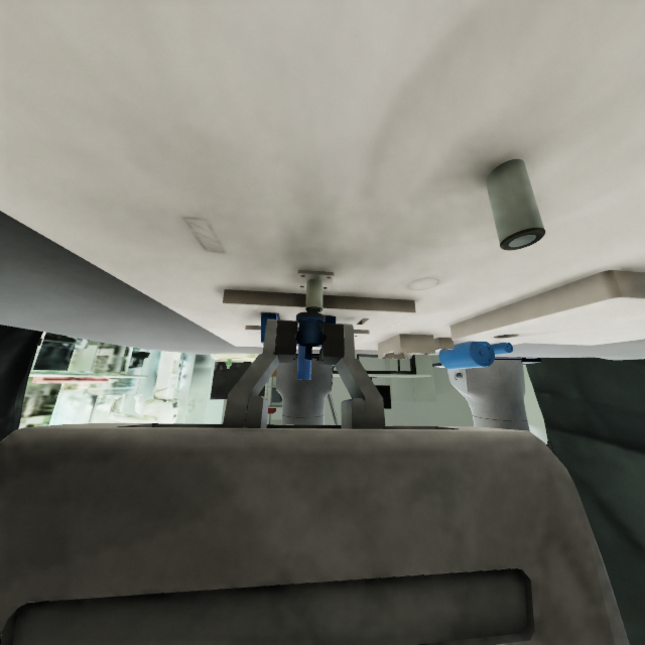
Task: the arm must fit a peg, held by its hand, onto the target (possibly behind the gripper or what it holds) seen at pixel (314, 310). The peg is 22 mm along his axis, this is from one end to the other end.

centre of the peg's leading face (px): (310, 315)
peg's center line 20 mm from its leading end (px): (308, 355)
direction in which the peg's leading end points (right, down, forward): [0.04, -0.97, 0.23]
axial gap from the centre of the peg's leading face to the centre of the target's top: 0.15 cm
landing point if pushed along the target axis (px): (310, 312)
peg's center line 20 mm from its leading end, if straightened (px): (309, 355)

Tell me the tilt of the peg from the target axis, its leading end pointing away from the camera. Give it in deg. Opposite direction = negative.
-2

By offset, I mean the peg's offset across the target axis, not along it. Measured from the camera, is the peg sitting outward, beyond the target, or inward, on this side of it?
Outward
